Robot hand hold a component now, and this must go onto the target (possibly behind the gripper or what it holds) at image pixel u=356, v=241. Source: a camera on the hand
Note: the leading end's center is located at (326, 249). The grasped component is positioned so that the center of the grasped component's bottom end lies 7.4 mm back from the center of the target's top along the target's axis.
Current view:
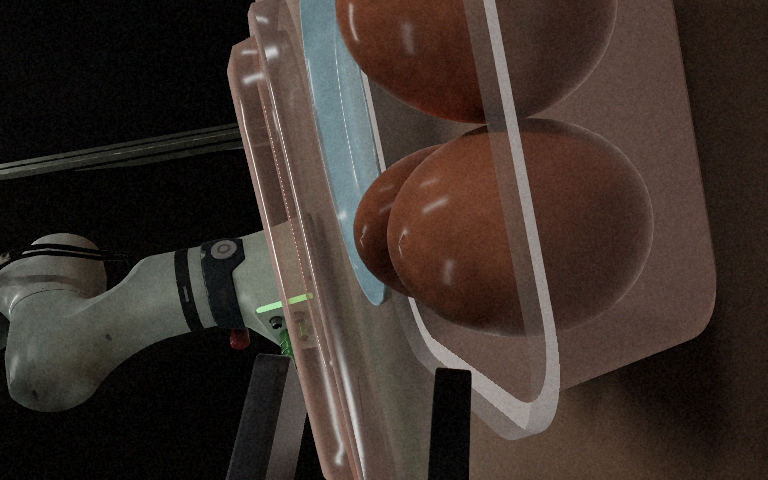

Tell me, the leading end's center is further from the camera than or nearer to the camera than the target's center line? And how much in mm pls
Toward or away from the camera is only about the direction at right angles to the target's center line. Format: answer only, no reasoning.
2.5 mm further
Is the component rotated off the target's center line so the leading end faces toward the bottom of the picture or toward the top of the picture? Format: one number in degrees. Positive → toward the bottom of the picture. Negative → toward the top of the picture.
-1
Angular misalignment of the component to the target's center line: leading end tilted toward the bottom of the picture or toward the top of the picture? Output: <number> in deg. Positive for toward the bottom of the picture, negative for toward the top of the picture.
-1
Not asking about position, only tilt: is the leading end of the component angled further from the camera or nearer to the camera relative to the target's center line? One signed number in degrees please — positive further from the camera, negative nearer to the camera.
-1
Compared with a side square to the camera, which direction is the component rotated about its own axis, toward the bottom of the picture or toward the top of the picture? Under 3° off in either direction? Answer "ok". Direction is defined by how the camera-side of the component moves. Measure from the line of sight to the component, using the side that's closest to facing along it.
down
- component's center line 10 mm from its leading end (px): (285, 258)
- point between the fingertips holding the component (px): (366, 391)
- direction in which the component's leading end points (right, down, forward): [0.96, -0.23, 0.16]
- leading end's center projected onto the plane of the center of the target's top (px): (355, 242)
